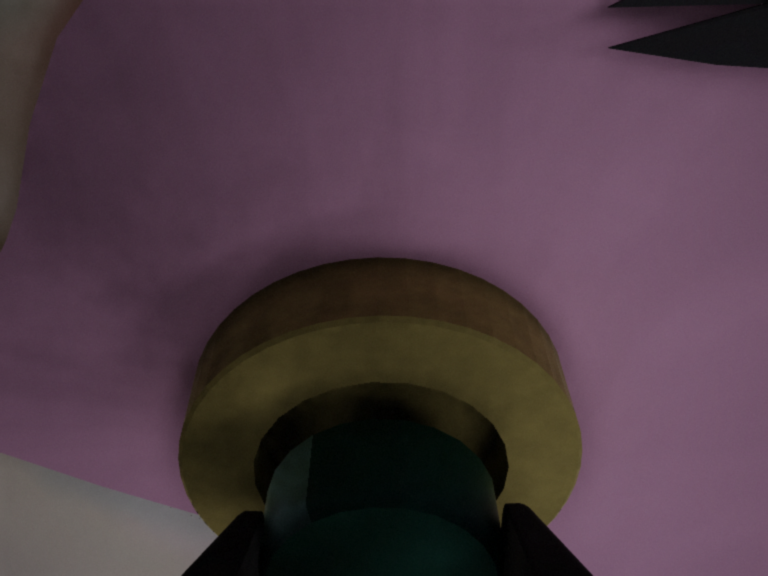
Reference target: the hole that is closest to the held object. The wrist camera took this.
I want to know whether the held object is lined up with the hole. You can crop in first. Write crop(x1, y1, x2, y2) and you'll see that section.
crop(180, 166, 590, 576)
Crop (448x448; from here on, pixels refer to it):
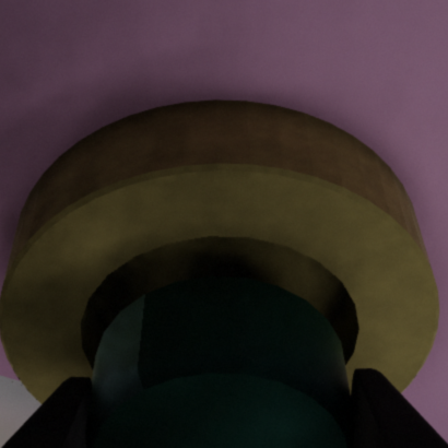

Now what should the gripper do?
Tilt the held object's rear end 5° away from the viewer, pivoting on its leading end. Move the held object 4.1 mm toward the viewer. Then push it straight in.
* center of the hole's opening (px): (220, 338)
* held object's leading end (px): (220, 372)
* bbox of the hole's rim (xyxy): [80, 236, 359, 422]
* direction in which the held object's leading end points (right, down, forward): [-0.01, -0.52, 0.85]
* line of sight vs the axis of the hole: 50°
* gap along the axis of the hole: 2.5 mm
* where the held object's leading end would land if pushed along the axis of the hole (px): (219, 357)
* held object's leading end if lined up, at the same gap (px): (220, 352)
